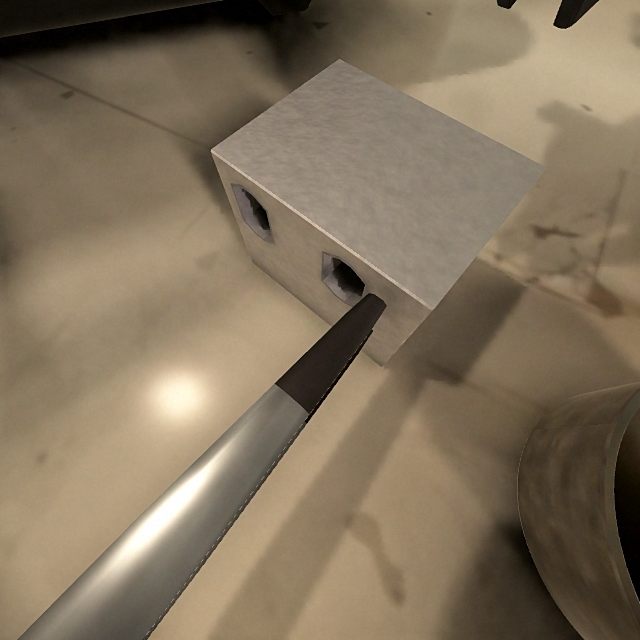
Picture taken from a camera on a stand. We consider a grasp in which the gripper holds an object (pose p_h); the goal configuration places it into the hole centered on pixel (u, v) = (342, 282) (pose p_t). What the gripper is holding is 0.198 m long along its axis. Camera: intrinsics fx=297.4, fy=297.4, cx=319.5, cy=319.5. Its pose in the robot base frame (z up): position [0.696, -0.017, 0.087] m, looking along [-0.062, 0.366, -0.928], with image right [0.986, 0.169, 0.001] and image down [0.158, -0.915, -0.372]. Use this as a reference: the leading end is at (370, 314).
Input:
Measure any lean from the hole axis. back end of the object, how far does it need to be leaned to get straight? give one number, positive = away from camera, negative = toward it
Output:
+8°

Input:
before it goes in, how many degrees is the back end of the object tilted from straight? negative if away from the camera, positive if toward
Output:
+8°

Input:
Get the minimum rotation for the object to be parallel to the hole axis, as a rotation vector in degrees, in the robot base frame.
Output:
[7, -4, -2]

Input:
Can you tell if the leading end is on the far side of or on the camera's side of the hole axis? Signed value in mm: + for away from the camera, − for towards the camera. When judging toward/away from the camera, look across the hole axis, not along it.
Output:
-6.4

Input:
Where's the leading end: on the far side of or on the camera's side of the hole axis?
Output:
Camera's side

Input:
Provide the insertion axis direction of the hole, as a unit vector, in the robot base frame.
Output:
[0.52, 0.85, 0.00]

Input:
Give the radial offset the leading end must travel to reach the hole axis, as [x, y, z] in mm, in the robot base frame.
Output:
[-10.6, 6.5, -3.8]

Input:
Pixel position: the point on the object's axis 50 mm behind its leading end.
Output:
(219, 489)

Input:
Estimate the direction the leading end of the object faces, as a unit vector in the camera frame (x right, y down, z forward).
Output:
[0.63, -0.66, 0.41]

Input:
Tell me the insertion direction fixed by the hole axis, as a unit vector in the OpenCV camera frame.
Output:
[0.66, -0.70, 0.28]

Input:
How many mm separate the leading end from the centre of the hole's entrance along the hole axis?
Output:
4.0 mm

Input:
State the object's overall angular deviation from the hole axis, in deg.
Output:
8 degrees
